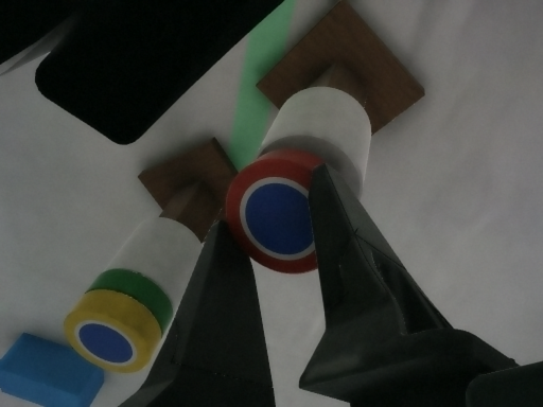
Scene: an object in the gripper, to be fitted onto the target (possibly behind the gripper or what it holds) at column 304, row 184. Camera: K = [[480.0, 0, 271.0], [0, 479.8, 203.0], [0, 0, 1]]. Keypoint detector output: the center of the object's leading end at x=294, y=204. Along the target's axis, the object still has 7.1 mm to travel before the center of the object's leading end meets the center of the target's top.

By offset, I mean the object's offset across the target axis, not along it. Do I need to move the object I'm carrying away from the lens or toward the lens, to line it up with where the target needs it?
I need to move it toward the lens.

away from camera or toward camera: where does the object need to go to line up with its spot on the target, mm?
toward camera, 4.7 mm

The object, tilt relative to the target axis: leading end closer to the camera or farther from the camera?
farther

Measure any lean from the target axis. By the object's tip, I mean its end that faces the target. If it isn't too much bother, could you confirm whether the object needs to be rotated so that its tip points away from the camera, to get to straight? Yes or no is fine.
No

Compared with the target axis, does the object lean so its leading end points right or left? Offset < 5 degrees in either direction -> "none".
right

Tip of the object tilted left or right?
Right

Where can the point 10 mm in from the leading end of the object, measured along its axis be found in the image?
x=283, y=216

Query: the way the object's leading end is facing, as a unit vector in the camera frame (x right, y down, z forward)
[0.38, -0.37, 0.85]

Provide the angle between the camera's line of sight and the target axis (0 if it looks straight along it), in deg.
33.7

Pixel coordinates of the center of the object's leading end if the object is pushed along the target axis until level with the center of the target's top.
x=298, y=193
